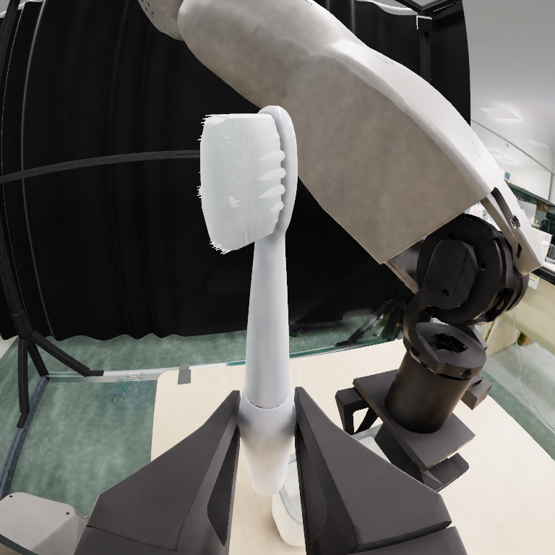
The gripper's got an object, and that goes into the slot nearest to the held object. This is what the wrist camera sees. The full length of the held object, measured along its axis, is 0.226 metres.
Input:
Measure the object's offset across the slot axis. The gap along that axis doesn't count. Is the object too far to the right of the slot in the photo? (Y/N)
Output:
N
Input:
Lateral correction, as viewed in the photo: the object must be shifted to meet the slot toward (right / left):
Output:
Right
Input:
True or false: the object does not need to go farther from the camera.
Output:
False
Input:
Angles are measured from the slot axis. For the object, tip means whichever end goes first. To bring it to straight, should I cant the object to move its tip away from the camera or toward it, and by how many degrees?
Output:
Tip toward the camera, 12°
